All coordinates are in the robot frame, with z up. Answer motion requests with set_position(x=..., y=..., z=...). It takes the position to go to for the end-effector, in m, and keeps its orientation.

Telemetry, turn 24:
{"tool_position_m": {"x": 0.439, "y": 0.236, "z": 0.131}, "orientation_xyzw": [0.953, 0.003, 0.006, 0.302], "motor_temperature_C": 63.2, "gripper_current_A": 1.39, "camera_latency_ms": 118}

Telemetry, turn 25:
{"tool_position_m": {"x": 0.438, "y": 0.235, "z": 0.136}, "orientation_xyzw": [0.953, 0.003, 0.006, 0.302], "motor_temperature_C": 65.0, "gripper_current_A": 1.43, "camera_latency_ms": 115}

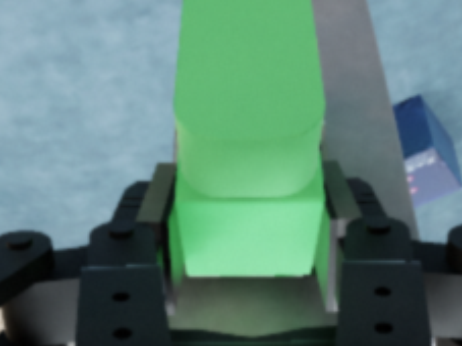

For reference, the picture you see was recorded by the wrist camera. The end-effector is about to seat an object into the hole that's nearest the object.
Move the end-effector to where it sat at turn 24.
set_position(x=0.439, y=0.236, z=0.131)
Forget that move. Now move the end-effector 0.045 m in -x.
set_position(x=0.393, y=0.235, z=0.136)
